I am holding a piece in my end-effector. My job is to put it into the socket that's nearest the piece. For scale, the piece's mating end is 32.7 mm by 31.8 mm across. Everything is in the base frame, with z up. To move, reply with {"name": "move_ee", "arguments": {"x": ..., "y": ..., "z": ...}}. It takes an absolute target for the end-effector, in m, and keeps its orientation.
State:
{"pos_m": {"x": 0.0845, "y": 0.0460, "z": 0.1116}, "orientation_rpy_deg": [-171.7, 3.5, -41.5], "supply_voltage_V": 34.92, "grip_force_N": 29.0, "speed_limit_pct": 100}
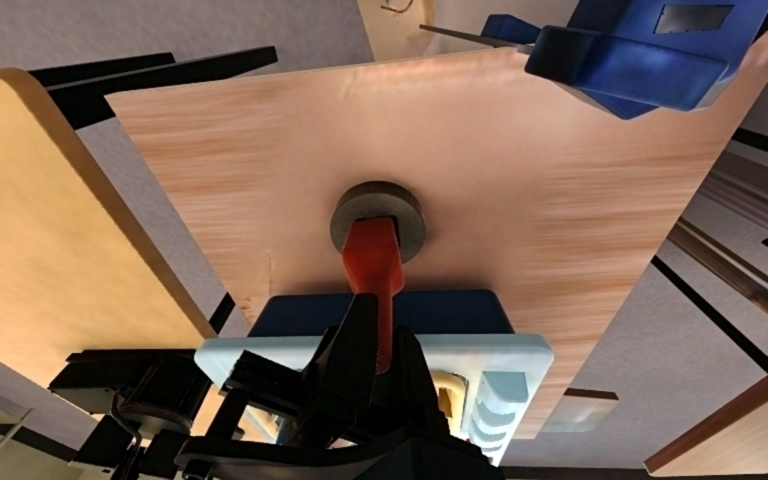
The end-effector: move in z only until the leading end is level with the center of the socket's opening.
{"name": "move_ee", "arguments": {"x": 0.0845, "y": 0.0460, "z": 0.1030}}
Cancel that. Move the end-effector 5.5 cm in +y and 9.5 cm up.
{"name": "move_ee", "arguments": {"x": 0.0845, "y": 0.1010, "z": 0.2066}}
